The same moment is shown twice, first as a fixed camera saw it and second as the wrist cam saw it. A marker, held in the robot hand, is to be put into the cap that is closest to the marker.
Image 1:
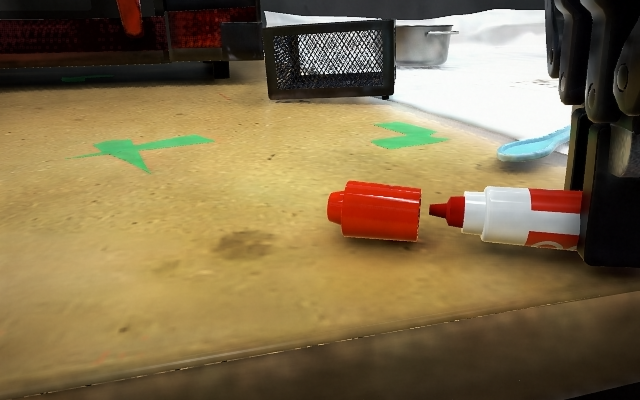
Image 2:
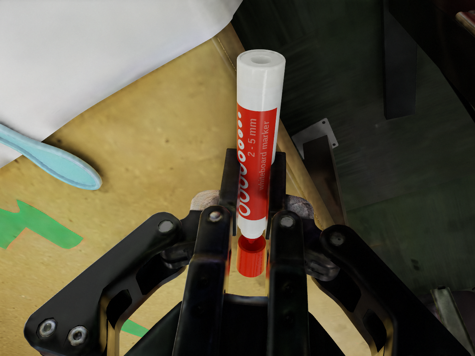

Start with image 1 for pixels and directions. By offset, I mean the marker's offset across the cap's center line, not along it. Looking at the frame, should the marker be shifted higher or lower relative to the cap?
Lower
